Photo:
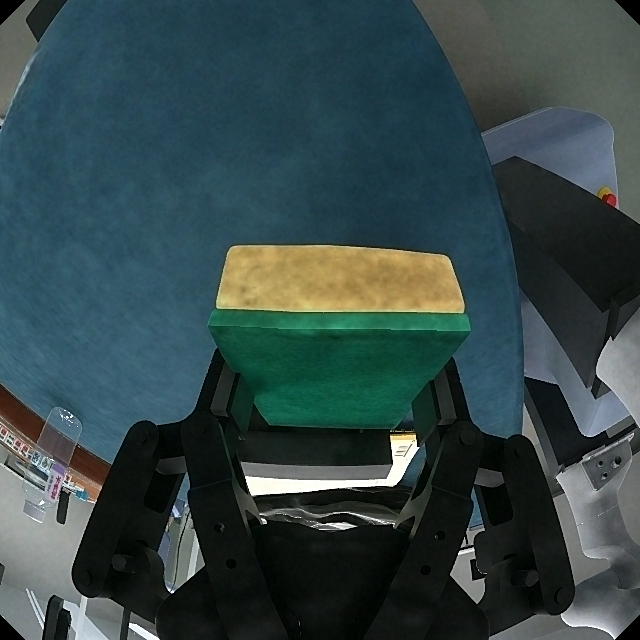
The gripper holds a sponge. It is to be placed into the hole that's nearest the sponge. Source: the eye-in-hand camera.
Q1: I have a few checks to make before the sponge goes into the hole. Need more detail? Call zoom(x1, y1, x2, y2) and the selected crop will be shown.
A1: zoom(90, 130, 460, 500)
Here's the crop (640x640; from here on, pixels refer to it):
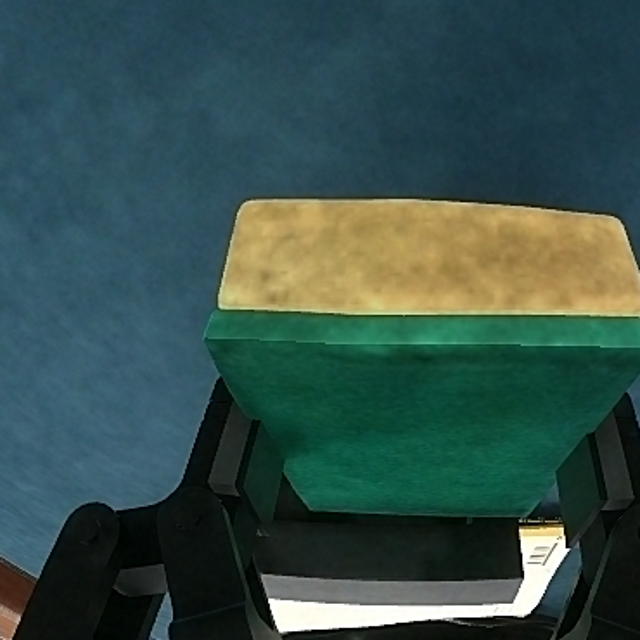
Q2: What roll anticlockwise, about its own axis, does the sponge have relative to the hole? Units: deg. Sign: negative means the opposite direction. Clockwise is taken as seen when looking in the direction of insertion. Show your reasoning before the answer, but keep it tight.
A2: Across its leading end, its midline runs from (312, 472) to (525, 478)
Matched to the hole, that would run from (311, 474) to (525, 475)
So it's rolled about 1° clockwise
So: -1
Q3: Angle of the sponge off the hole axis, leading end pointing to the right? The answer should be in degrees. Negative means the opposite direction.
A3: +1
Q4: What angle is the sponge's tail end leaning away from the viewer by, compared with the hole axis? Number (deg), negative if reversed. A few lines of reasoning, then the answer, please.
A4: If it were straight, the sponge would be seen about 33° from end-on
It's seen about 17° from end-on
Its tail end leans 33 - 17 = 16° toward the viewer, so its leading end points away from the viewer
So: -16
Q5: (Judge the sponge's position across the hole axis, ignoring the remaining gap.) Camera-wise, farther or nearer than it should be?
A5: Nearer
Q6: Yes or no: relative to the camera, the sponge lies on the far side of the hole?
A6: No
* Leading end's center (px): (418, 477)
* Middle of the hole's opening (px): (358, 481)
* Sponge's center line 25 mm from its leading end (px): (419, 449)
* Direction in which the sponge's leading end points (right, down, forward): [0.02, 0.55, 0.83]
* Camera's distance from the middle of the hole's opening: 17.0 cm
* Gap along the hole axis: 4.9 mm
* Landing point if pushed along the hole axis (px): (418, 485)
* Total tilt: 16°
